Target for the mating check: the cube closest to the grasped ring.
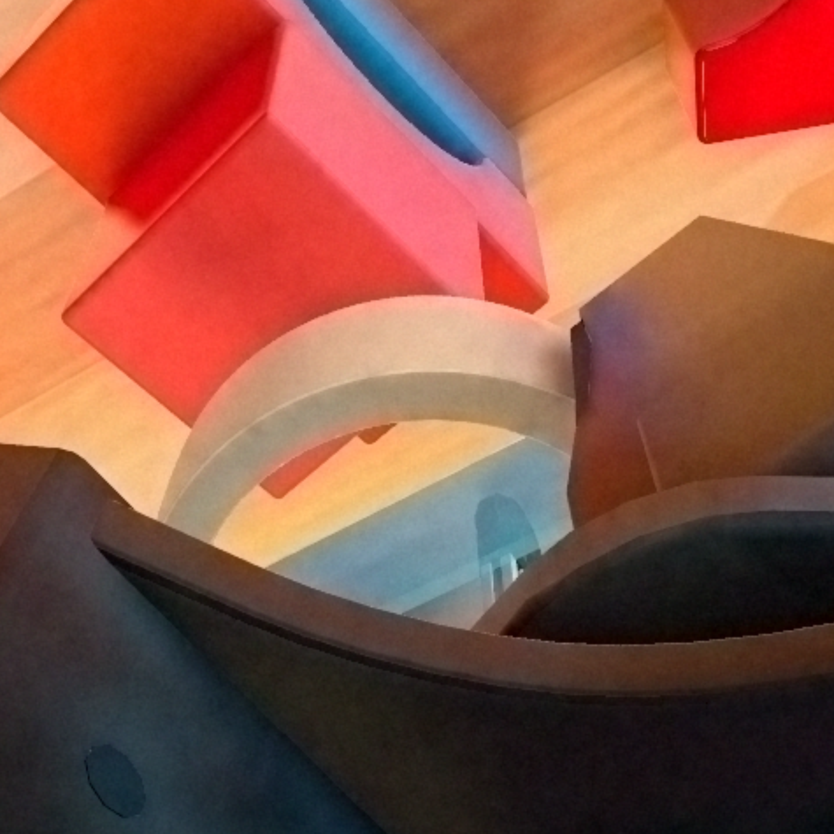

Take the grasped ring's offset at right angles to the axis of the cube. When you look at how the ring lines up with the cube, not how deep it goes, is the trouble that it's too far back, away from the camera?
Yes

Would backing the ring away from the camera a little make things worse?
Yes

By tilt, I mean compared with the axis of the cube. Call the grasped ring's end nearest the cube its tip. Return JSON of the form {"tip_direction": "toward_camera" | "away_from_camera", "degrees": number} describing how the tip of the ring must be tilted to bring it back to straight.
{"tip_direction": "toward_camera", "degrees": 8}

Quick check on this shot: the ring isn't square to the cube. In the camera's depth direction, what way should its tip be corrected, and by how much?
Toward the camera, 8°

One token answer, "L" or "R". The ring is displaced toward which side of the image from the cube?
R

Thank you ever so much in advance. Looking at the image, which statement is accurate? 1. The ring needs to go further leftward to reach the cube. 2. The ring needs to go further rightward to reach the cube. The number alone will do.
1

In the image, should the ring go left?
Yes
